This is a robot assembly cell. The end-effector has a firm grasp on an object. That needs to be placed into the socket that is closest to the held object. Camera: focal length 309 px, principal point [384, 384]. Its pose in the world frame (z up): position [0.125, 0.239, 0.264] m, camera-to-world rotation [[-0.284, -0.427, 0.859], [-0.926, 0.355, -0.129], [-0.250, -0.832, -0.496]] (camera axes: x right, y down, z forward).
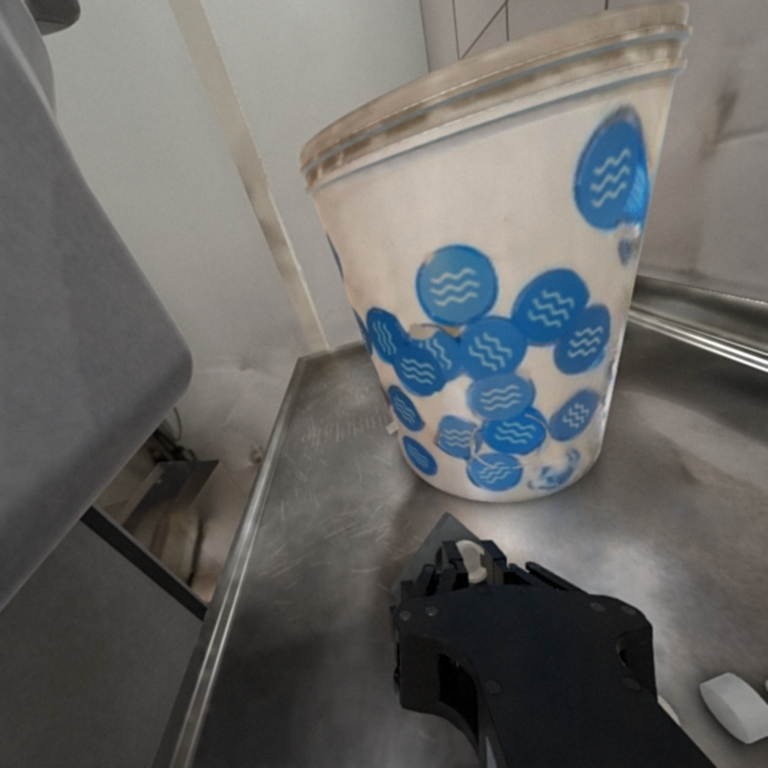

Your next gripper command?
Shift the object 6 mm to the left and 4 mm toward the bottom of the picture. Then push it straight in.
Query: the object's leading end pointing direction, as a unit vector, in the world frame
[0.65, -0.01, -0.76]
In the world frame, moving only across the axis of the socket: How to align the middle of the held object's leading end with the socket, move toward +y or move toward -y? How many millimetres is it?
8 mm +y
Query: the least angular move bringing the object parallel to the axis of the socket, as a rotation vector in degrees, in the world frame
[0, -2, 0]
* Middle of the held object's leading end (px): [466, 557]
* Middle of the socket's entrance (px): [450, 560]
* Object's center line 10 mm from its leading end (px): [470, 561]
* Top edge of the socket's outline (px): [449, 543]
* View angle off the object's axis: 15°
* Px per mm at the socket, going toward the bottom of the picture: 1.8
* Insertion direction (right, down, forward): [-0.01, 0.33, 0.95]
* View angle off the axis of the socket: 15°
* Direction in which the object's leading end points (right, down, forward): [0.01, 0.35, 0.94]
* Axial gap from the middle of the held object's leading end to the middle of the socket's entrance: 14 mm
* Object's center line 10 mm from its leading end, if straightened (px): [470, 561]
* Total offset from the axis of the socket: 8 mm
